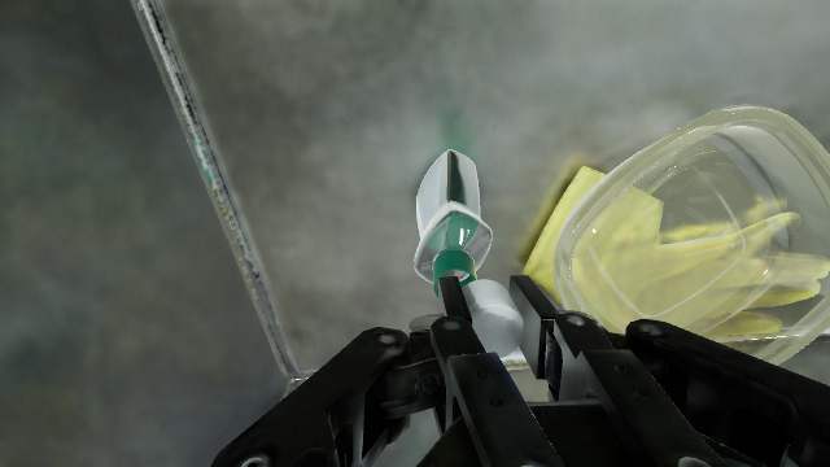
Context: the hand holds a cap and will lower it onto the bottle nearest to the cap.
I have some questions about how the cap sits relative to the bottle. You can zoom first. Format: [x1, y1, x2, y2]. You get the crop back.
[360, 170, 580, 390]
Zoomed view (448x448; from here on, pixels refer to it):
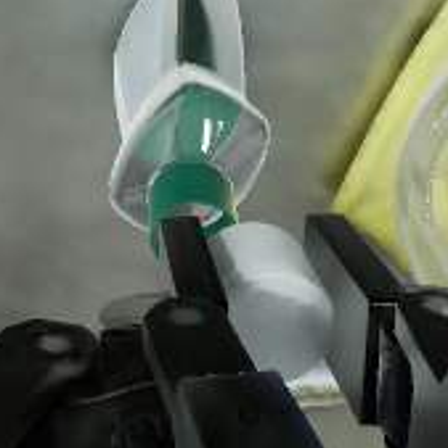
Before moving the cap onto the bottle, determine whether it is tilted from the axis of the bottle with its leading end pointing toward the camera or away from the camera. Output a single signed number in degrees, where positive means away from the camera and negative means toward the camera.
8
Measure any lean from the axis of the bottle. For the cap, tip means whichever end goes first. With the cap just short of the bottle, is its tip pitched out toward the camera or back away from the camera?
Back away from the camera
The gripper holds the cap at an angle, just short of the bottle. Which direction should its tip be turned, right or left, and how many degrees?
Right, 7 degrees
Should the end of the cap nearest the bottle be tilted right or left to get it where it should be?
right
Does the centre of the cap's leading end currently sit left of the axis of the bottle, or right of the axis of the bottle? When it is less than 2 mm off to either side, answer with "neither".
Right
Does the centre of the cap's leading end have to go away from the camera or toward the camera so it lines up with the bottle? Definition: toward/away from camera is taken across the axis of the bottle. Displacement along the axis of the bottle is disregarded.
Away
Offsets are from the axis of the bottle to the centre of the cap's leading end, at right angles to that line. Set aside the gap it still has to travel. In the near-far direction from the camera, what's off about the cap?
It's too near the camera.
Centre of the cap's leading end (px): (247, 276)
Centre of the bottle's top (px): (194, 237)
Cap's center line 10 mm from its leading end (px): (259, 305)
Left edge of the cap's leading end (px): (186, 287)
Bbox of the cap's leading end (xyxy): [186, 222, 307, 329]
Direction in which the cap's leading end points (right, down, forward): [-0.07, -0.35, 0.94]
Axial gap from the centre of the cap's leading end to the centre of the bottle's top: 30.1 mm
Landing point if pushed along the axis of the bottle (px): (231, 189)
